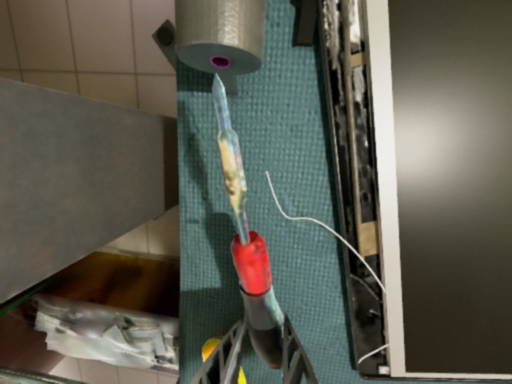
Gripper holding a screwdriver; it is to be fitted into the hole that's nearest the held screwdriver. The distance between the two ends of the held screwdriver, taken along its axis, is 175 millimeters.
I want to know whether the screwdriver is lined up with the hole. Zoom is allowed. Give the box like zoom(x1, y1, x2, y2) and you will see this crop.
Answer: zoom(130, 20, 280, 170)
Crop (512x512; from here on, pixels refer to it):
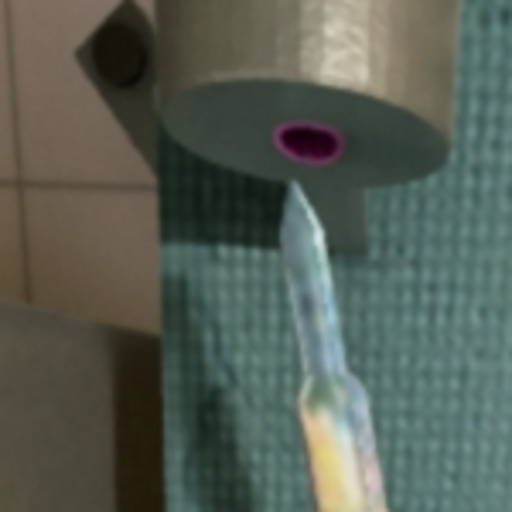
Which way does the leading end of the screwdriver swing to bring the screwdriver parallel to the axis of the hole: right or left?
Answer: right
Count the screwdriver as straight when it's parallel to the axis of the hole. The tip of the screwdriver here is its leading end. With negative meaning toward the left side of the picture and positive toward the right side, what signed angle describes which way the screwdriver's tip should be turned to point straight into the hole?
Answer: +16°
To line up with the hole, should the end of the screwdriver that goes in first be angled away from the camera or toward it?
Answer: away
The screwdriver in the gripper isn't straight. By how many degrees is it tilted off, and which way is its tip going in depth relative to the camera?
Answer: 6°, tip toward the camera
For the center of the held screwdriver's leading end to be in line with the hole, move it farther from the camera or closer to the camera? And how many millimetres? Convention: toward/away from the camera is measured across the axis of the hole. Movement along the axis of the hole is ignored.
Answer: farther, 1.9 mm
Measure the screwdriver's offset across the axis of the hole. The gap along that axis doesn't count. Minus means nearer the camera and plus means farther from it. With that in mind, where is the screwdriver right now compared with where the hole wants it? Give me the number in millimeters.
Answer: -1.9 mm
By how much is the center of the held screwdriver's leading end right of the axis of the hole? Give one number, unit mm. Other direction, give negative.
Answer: -2.0
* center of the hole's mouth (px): [310, 144]
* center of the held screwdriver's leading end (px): [290, 181]
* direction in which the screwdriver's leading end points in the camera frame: [-0.19, -0.91, -0.37]
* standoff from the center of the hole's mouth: 4.4 mm
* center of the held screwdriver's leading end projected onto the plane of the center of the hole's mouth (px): [291, 135]
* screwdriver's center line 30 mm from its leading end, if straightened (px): [288, 466]
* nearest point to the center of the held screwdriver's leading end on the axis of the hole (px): [309, 189]
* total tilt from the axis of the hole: 17°
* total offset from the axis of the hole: 2.7 mm
